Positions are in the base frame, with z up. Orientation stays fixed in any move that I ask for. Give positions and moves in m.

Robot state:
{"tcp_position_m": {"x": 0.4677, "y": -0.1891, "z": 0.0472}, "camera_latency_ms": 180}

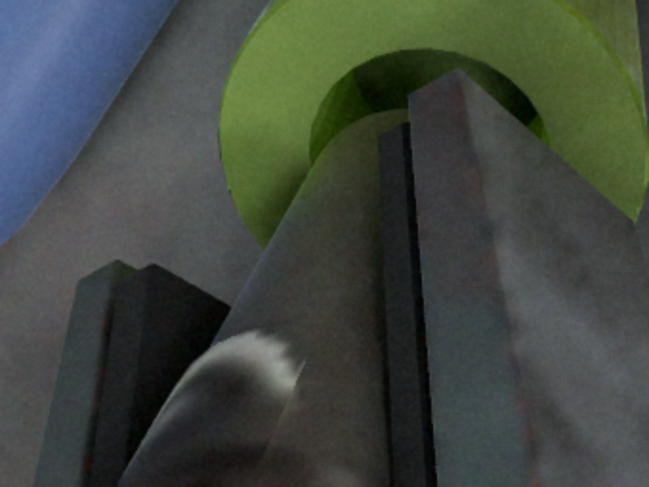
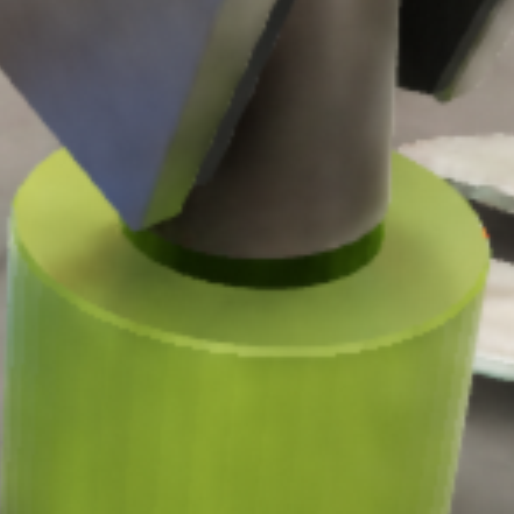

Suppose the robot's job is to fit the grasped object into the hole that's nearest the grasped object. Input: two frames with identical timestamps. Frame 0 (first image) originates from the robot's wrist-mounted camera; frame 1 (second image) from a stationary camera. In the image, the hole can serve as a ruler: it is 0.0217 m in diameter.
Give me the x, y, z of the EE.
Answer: {"x": 0.4677, "y": -0.1891, "z": 0.0472}
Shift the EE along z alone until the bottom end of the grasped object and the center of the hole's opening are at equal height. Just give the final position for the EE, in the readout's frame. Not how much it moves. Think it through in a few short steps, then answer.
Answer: Now at {"x": 0.4677, "y": -0.1891, "z": 0.0472}
Move by {"x": 0.0000, "y": 0.0000, "z": -0.0039}
x: 0.4677 + 0.0000 = 0.4677
y: -0.1891 + 0.0000 = -0.1891
z: 0.0472 - 0.0039 = 0.0433
Answer: {"x": 0.4677, "y": -0.1891, "z": 0.0433}
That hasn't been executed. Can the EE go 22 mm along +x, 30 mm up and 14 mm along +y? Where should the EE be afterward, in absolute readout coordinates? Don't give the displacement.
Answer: {"x": 0.4897, "y": -0.1751, "z": 0.0772}
